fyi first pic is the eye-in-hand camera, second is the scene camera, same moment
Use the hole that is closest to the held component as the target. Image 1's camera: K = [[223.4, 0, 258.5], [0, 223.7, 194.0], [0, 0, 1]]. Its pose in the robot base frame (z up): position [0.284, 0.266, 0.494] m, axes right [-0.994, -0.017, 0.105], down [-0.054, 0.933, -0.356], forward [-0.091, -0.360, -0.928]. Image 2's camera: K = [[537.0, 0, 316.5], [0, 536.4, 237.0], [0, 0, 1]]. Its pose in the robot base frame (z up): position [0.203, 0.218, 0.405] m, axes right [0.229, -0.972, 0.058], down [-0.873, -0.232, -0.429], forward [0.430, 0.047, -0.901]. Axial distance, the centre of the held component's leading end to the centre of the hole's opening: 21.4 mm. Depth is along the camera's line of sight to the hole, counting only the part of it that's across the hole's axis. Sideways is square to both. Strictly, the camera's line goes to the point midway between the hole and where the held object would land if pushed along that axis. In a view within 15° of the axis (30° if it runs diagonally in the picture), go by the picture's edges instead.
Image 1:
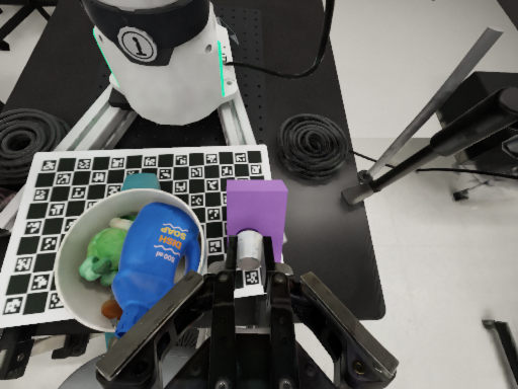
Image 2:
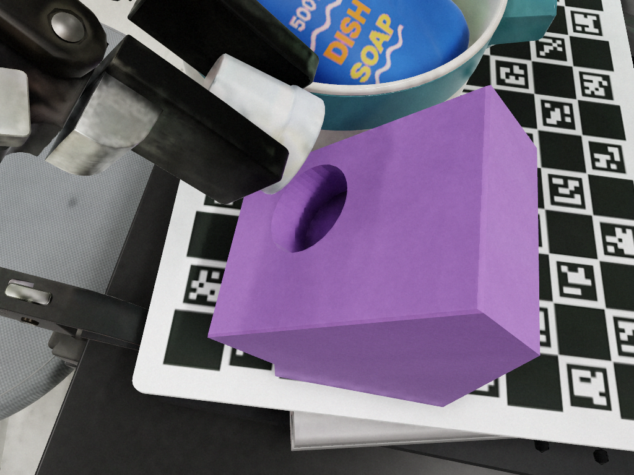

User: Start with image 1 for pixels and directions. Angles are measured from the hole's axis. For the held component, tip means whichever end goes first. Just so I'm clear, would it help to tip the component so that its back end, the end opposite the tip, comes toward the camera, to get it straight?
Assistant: Yes

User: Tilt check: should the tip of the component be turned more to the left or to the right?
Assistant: left

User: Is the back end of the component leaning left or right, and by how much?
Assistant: Left, 6°

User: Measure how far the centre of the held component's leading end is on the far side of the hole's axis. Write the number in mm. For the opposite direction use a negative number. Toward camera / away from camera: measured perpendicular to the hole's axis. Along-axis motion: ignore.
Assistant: -15.1

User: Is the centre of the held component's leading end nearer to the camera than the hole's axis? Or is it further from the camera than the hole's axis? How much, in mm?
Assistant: Nearer, 15.1 mm
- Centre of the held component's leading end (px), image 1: (249, 239)
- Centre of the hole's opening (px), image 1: (248, 240)
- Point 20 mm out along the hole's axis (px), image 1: (249, 253)
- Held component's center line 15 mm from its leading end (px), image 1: (248, 254)
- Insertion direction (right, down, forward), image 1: [-0.11, -0.40, 0.91]
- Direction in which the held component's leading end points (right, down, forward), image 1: [-0.02, -0.63, 0.78]
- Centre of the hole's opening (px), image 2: (307, 207)
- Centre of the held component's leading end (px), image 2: (294, 147)
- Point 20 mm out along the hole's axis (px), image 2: (254, 170)
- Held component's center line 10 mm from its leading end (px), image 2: (257, 125)
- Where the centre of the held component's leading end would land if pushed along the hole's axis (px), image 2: (351, 192)
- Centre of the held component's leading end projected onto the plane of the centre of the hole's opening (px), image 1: (247, 226)
